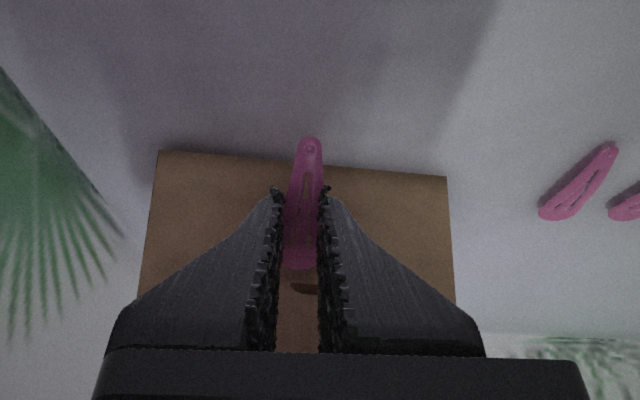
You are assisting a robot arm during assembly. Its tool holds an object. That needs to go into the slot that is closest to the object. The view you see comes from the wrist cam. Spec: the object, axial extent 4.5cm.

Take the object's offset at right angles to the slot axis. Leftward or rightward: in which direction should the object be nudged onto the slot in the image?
Rightward
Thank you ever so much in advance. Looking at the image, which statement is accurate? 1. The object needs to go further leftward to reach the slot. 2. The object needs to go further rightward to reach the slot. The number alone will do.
2
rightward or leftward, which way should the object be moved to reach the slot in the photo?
rightward
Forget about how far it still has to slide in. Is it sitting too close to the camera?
No
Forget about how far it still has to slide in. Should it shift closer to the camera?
Yes
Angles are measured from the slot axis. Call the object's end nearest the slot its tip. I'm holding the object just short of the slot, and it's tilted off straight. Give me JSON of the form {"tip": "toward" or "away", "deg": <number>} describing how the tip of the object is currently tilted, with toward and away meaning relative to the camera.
{"tip": "toward", "deg": 18}
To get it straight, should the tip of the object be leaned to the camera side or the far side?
Lean it 18° to the far side.
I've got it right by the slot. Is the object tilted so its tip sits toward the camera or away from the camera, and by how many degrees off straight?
Tip toward the camera, 18°
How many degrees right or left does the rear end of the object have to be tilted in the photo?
10° right.
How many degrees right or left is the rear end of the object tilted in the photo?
10° left.
